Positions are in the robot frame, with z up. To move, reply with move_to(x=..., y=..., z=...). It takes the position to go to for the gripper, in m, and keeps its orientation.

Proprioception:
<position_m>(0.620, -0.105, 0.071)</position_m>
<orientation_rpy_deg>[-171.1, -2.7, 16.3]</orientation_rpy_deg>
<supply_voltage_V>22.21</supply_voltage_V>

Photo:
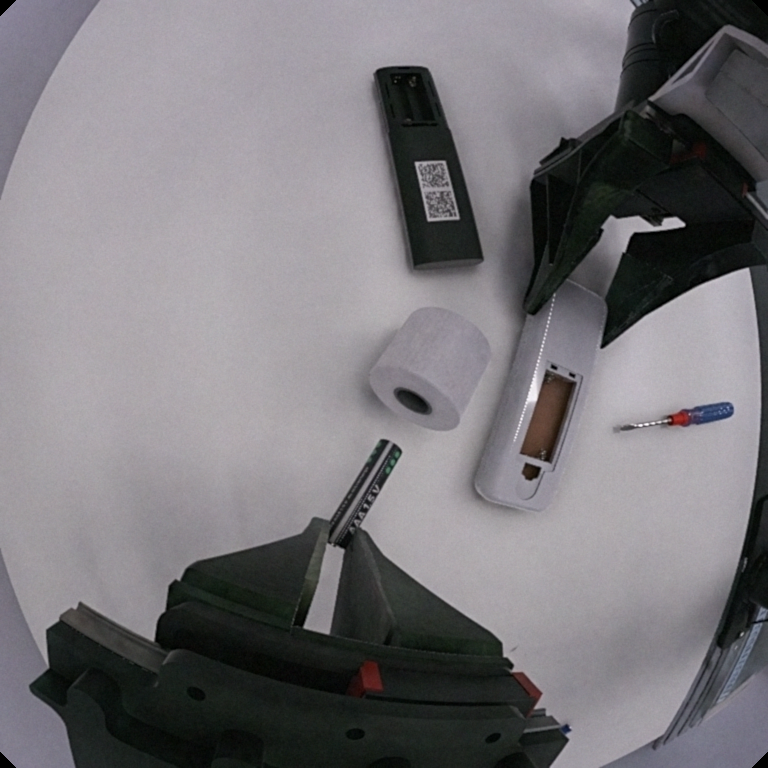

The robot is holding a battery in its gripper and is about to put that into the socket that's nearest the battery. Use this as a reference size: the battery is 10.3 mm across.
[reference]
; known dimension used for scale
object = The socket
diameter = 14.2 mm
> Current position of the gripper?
(0.620, -0.105, 0.071)
